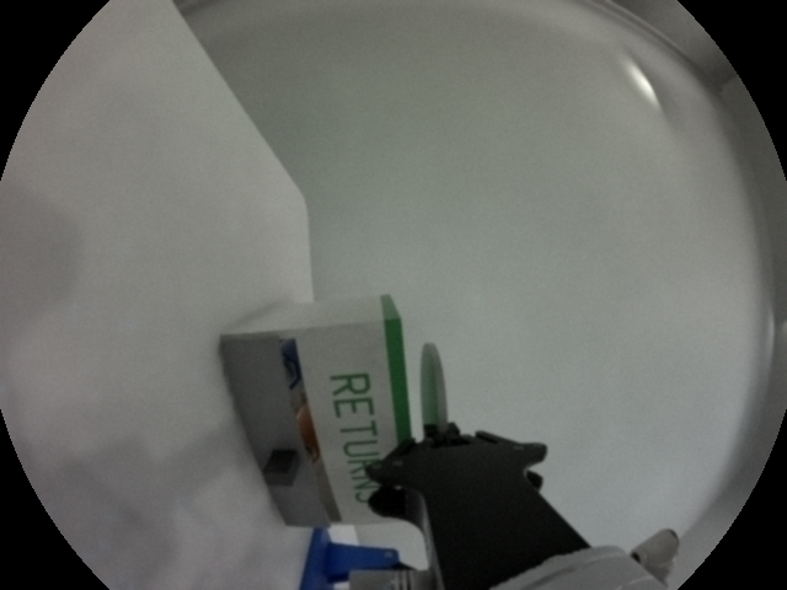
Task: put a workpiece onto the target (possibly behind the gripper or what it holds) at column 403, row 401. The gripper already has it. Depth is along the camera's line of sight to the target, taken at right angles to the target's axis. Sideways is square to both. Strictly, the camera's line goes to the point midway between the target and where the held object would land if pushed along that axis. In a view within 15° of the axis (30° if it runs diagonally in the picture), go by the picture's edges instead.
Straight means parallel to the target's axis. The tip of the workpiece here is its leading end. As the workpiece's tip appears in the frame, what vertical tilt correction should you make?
Tip tilted down
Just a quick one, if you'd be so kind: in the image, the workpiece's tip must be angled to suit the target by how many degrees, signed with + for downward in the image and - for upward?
+4°
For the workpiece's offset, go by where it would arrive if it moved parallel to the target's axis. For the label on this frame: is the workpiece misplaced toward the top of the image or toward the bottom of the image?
Bottom
